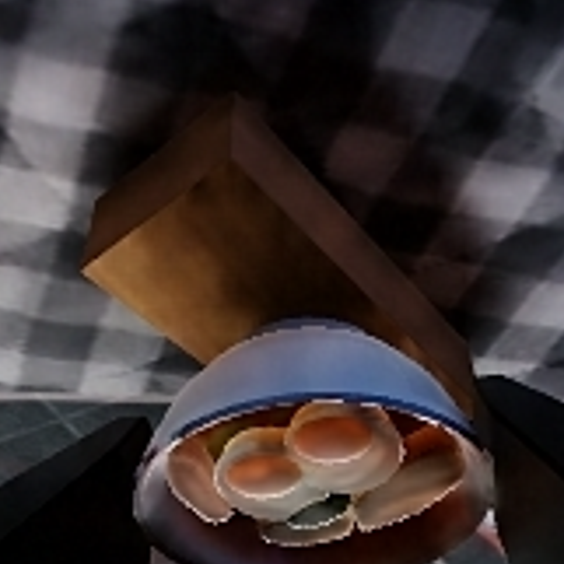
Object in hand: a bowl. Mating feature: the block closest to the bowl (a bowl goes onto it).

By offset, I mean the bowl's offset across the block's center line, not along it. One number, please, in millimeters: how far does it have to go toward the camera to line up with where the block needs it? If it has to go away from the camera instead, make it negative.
-2.9 mm
